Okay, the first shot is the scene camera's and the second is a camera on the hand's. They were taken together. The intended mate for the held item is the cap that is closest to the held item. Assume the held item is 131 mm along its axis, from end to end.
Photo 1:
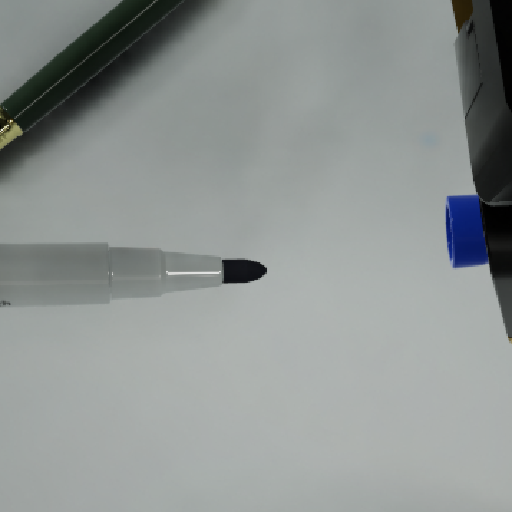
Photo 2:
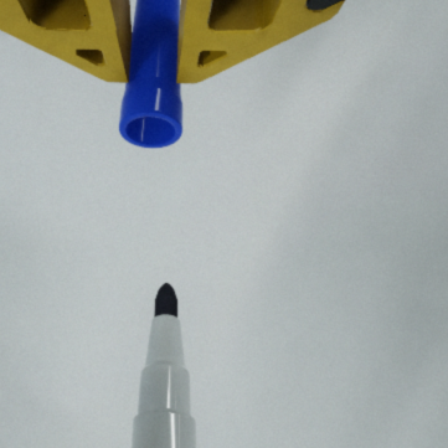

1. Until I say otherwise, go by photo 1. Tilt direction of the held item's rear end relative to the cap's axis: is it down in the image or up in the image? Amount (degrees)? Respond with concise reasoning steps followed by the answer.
Leading end at (266, 270)
30 mm back along its center line: (103, 273)
If it were straight, that would be at (110, 285)
The difference has a component of 12.5 px up in the image
At about 5.4 px/mm, that's 12.5 / 5.4 = 2.3 mm
Its rear end leans asin(2.3 / 30) = 4° that way, so its leading end points down in the image
Answer: Up, 4 degrees

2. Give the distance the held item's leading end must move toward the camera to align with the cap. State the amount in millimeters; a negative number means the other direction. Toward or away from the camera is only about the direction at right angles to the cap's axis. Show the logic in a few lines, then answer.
Photo 1: leading end at (266, 270), cap at (449, 232)
Photo 2: leading end at (166, 284), cap at (150, 131)
Let g be the gap along the axis, d the offset away from photo 1's camera, and s the offset downward in photo 1
s ≈ 3.8 mm
In photo 1 it looks 34.6 mm out along the axis: 1.0 g + 0.08 d = 34.6
In photo 2 it looks 28.4 mm out along the axis: 0.85 g + 0.5 d + 0.17 s = 28.4
Solving: g = 34.9 mm, d = -3.8 mm
Answer: -3.8

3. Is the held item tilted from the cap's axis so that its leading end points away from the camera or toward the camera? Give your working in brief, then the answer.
If it were straight, the held item would be seen about 96° from end-on
It's seen about 80° from end-on
Its rear end leans 96 - 80 = 16° toward the camera, so its leading end points away from the camera
Answer: Away
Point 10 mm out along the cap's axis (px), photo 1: (396, 237)
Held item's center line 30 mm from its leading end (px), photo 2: (163, 426)
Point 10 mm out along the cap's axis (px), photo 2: (148, 174)
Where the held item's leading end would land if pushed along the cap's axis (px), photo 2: (174, 126)
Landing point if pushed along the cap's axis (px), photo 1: (452, 252)

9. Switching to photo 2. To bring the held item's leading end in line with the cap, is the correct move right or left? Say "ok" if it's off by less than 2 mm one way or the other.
Left

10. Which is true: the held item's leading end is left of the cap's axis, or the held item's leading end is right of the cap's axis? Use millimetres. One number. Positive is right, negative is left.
5.0
